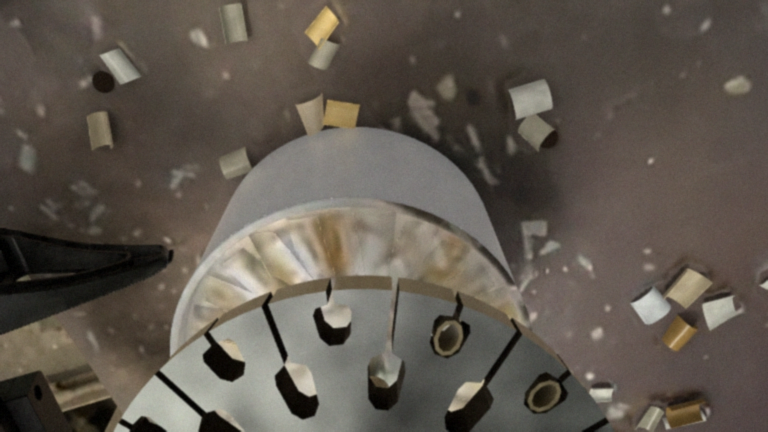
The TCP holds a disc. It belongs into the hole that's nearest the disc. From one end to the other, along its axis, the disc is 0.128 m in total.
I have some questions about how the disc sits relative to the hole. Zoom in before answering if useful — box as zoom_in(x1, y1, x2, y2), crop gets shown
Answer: zoom_in(260, 252, 440, 432)
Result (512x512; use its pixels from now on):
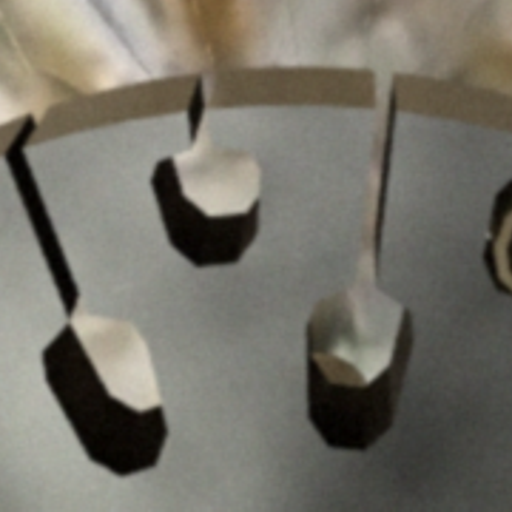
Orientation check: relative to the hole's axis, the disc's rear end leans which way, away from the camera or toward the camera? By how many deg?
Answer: toward, 15.0°
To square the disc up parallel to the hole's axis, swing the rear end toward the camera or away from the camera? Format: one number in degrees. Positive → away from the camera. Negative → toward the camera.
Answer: 15.0
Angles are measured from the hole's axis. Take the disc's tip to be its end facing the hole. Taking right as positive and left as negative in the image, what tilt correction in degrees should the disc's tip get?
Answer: -1.6°
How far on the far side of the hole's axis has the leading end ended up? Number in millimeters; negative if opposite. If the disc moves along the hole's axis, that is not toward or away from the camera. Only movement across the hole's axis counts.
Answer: 5.4
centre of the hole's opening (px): [264, 316]
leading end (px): [320, 402]
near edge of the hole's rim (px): [265, 234]
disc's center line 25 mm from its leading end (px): [315, 494]
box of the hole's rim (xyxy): [167, 234, 361, 395]
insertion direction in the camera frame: [-0.02, -0.40, 0.92]
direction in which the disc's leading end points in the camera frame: [0.00, -0.15, 0.99]
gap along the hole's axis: 10.2 mm
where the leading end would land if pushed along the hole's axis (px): [319, 351]
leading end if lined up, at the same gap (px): [262, 366]
